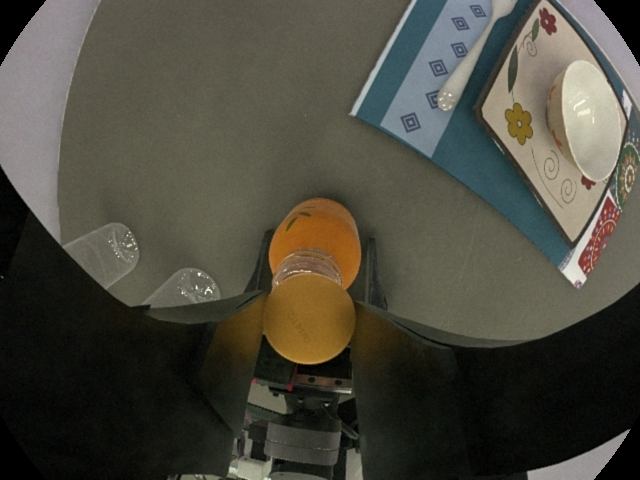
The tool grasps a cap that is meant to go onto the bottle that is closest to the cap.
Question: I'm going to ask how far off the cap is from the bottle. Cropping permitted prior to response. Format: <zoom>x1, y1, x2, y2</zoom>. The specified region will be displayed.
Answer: <zoom>240, 240, 380, 380</zoom>
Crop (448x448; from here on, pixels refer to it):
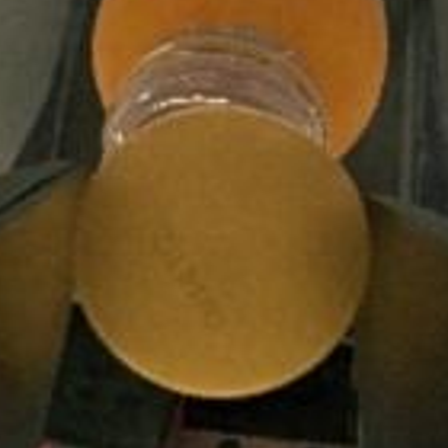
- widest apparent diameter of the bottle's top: 216 px
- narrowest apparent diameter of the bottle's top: 175 px
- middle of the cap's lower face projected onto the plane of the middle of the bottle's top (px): (229, 191)
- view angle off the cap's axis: 12 degrees
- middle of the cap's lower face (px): (219, 242)
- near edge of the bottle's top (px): (225, 97)

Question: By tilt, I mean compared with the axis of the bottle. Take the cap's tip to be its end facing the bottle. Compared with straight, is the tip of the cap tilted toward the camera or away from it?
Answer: The tip is tilted 28° away from the camera.

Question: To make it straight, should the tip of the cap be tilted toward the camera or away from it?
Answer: The tip should be tilted 28° toward the camera.
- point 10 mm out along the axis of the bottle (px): (196, 228)
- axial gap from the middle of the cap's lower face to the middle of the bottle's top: 13.5 mm
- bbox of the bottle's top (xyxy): [100, 96, 314, 272]
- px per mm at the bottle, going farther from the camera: 5.1

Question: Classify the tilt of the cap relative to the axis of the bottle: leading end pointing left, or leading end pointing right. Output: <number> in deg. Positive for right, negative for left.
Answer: -3

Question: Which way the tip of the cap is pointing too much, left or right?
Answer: It points too much to the left.
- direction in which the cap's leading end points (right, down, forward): [-0.08, 0.10, 0.99]
